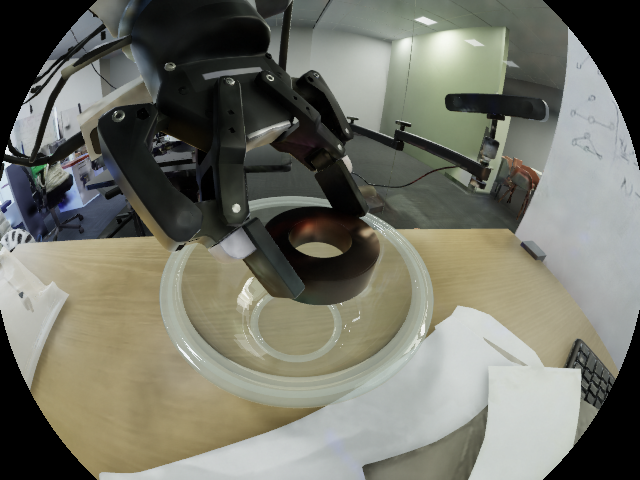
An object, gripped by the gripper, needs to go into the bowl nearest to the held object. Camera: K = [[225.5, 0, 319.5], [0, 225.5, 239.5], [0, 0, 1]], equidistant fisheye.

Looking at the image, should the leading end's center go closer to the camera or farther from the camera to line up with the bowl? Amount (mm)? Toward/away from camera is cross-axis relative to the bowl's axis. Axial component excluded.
8.1 mm farther

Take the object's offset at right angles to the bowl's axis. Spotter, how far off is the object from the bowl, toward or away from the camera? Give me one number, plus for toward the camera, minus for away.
+8.1 mm

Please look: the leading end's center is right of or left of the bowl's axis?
Right

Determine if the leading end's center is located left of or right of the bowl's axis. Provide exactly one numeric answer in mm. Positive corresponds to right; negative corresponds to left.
12.9

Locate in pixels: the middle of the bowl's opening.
x=297, y=255

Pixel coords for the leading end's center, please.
x=318, y=261

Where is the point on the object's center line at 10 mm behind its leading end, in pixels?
x=319, y=248

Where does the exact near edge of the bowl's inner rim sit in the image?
x=284, y=383

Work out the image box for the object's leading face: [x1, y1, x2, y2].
[262, 228, 372, 306]

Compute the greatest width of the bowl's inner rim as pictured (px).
249

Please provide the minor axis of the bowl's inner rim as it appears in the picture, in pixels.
183

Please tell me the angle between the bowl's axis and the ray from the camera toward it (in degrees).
49

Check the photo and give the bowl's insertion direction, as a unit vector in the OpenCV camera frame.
[-0.09, 0.80, 0.59]

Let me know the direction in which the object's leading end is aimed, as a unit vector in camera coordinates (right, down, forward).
[-0.08, 0.79, 0.61]

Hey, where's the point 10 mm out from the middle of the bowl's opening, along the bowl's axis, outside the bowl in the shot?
x=297, y=243

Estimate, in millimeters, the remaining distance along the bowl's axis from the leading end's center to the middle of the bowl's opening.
4.1 mm

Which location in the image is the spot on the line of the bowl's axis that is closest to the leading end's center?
x=297, y=250

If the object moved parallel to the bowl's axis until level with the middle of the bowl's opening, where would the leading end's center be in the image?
x=317, y=266
